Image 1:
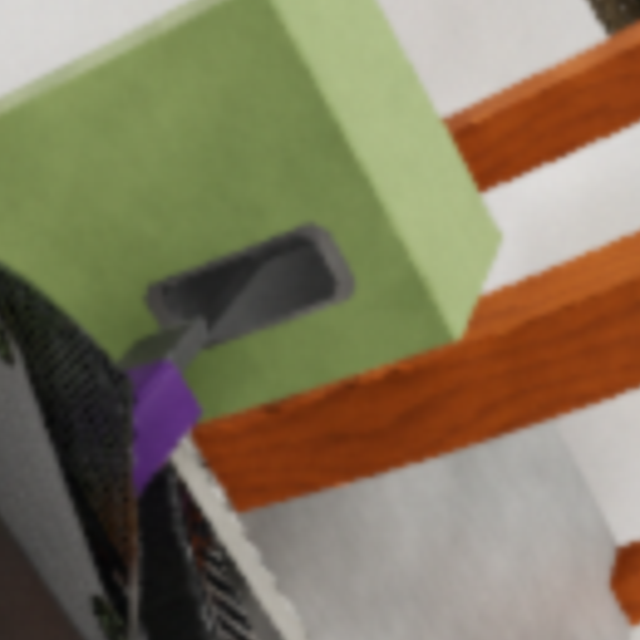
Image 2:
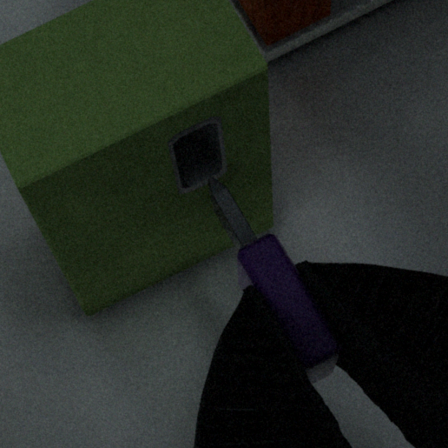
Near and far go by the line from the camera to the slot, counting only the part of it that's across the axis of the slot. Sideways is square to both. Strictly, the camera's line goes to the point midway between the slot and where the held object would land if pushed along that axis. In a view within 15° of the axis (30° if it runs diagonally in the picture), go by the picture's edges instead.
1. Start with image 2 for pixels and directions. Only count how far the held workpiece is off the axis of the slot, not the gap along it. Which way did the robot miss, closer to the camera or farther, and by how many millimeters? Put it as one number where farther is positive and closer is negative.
+9.6 mm
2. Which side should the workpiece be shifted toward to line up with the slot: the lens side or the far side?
the lens side
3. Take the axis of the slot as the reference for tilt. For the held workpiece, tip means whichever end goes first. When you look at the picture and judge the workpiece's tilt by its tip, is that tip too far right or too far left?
The tip is too far left.
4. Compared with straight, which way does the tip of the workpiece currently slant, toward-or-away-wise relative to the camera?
Toward the camera
